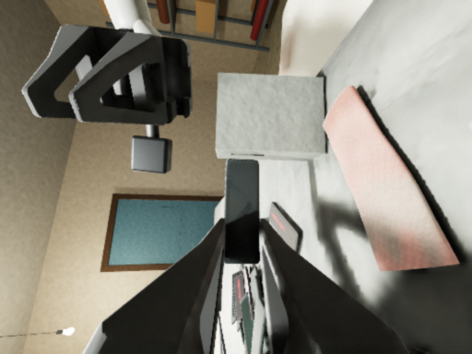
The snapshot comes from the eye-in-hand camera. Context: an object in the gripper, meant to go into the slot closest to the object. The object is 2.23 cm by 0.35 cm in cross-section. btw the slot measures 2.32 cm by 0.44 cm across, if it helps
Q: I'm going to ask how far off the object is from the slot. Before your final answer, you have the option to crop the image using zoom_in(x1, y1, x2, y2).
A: zoom_in(180, 130, 340, 290)
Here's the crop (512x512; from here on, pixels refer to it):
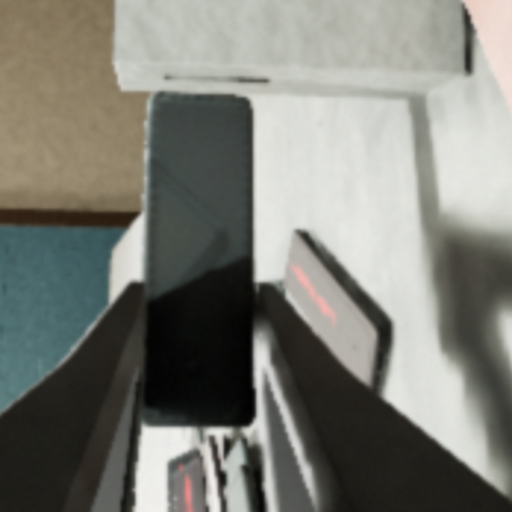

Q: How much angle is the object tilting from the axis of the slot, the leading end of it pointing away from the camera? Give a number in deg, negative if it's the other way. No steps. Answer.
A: 11

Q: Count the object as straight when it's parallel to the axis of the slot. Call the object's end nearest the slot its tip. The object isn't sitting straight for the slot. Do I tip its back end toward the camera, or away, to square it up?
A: Away

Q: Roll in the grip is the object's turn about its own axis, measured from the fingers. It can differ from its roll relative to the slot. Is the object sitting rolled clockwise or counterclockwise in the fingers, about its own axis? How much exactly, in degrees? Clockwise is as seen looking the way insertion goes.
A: clockwise, 6 degrees

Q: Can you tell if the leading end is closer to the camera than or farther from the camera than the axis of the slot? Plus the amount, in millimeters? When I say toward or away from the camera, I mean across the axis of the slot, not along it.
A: Hard to tell from this view: probably between 11 mm closer and 2 mm farther. I'd look again from closer, or from another side.

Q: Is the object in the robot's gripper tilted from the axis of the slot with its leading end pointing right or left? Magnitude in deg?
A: 0 degrees

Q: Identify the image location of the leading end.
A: (200, 94)

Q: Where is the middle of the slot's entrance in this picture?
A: (217, 79)

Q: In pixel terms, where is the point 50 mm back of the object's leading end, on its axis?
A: (196, 339)

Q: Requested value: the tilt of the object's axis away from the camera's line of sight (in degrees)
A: 68 degrees

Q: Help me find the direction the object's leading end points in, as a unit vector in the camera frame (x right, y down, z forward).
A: [0.02, -0.96, 0.29]

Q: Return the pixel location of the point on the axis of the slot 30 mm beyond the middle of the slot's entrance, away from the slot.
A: (214, 216)

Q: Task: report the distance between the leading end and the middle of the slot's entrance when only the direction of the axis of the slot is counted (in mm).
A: 4 mm

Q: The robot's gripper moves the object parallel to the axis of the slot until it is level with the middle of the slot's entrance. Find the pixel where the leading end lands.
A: (200, 75)

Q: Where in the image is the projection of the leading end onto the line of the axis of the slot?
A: (216, 97)
